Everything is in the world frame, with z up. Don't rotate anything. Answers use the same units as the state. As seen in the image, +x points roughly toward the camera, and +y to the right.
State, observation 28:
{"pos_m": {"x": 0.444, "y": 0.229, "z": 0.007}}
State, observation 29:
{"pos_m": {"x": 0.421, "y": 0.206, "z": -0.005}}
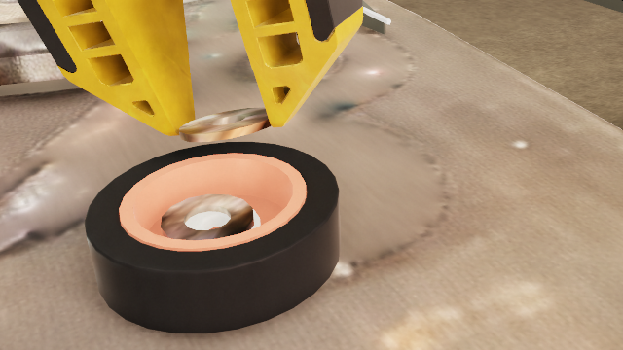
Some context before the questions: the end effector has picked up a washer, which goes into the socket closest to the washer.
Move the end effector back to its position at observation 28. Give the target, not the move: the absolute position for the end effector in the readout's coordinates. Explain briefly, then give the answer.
Now at {"x": 0.421, "y": 0.206, "z": -0.005}
Move by {"x": 0.023, "y": 0.023, "z": 0.012}
x: 0.421 + 0.023 = 0.444
y: 0.206 + 0.023 = 0.229
z: -0.005 + 0.012 = 0.007
So: {"x": 0.444, "y": 0.229, "z": 0.007}
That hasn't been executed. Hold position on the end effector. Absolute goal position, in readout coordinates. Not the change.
{"x": 0.421, "y": 0.206, "z": -0.005}
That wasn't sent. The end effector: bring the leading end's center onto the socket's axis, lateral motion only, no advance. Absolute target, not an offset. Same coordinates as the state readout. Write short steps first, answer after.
Now at {"x": 0.421, "y": 0.206, "z": -0.005}
Move by {"x": 0.022, "y": -0.005, "z": 0.000}
x: 0.421 + 0.022 = 0.443
y: 0.206 - 0.005 = 0.201
z: -0.005 + 0.000 = -0.005
So: {"x": 0.443, "y": 0.201, "z": -0.005}
